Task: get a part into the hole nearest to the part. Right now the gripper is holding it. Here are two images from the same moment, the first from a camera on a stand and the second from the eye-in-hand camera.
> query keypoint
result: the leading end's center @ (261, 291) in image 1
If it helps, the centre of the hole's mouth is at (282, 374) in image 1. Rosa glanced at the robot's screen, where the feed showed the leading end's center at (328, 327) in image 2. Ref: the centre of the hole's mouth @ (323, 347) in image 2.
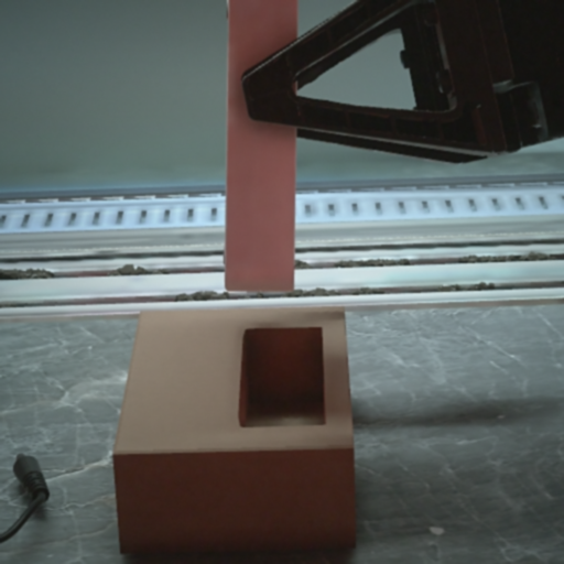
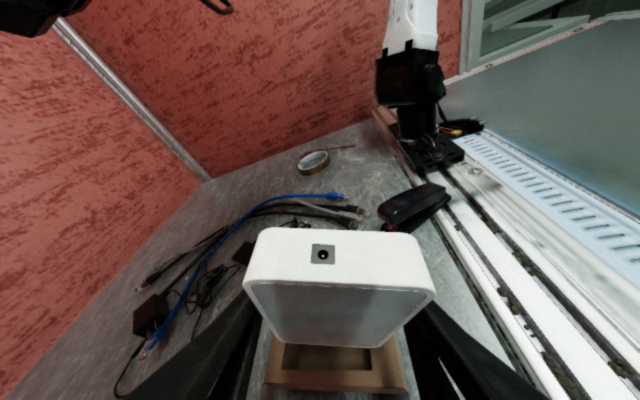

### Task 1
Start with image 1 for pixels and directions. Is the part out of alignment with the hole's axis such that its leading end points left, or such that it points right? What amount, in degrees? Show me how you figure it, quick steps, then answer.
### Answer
Leading end at (261, 291)
50 mm back along its center line: (263, 141)
If it were straight, that would be at (255, 148)
The difference has a component of 7.8 px right
At about 3.06 px/mm, that's 7.8 / 3.06 = 2.5 mm
Its tail end leans asin(2.5 / 50) = 3° that way, so its leading end points left
Final answer: left, 3°
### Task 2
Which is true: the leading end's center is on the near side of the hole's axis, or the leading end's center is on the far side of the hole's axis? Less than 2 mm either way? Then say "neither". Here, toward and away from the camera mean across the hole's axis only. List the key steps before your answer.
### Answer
Image 1: leading end at (261, 291), hole at (282, 374)
Image 2: leading end at (328, 327), hole at (323, 347)
Let g be the gap along the axis, d the offset away from image 1's camera, and s the offset to the right in image 1
s ≈ -6.1 mm
In image 1 it looks 27.7 mm out along the axis: 0.9 g + 0.44 d = 27.7
In image 2 it looks 2.4 mm out along the axis: 0.42 g - 0.79 d - 0.44 s = 2.4
Solving: g = 24.3 mm, d = 13.3 mm
Final answer: far side
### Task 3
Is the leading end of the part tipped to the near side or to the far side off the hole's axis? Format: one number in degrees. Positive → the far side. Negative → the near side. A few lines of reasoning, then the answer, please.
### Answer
If it were straight, the part would be seen about 67° from end-on
It's seen about 90° from end-on
Its tail end leans 90 - 67 = 23° to the far side, so its leading end points to the near side
Final answer: -23
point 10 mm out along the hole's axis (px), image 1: (281, 346)
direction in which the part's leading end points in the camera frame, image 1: [-0.01, 1.00, 0.00]
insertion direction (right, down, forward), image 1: [0.03, 0.92, 0.39]
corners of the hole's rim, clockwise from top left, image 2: (287, 329), (367, 324), (372, 370), (280, 369)
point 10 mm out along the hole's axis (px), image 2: (319, 343)
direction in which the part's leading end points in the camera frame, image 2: [0.00, 0.73, 0.68]
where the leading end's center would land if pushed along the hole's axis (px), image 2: (339, 336)
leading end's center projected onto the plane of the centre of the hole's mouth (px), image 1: (263, 357)
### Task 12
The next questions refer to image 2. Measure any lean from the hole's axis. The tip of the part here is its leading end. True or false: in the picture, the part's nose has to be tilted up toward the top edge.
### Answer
False
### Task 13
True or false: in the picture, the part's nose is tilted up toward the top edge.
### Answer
True
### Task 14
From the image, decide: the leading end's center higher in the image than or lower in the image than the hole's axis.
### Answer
higher
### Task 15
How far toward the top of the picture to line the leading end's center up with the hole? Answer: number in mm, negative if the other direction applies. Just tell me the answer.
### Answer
-5.5
